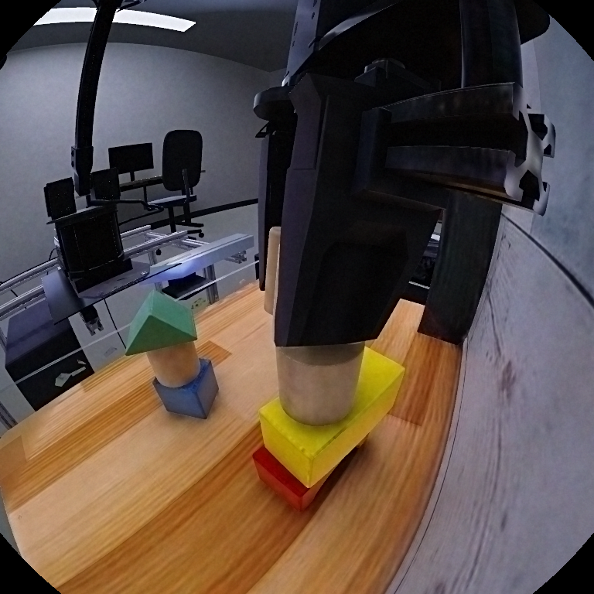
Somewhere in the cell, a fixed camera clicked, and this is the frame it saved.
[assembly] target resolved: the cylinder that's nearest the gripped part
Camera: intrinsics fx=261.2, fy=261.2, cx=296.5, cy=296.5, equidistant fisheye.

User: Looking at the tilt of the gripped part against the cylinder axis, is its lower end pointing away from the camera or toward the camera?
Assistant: Toward
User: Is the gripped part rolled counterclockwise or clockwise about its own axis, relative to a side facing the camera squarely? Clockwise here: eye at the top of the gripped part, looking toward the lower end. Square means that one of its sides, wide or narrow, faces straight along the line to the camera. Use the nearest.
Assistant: Counterclockwise
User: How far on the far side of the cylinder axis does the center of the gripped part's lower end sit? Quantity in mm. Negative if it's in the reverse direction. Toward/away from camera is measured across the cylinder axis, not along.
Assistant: -1.1
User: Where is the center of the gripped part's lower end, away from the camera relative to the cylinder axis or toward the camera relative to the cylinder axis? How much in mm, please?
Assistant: 1.1 mm toward
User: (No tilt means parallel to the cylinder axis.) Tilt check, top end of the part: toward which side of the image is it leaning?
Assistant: Right
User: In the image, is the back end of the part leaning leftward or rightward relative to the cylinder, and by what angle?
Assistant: Rightward, 7°
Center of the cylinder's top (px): [320, 335]
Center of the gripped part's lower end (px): [311, 320]
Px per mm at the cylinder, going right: 3.2
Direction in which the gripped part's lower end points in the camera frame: [-0.11, 0.90, 0.43]
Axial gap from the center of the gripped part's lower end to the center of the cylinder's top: 5.9 mm
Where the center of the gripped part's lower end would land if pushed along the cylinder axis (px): [310, 336]
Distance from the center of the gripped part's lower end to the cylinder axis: 3.1 mm
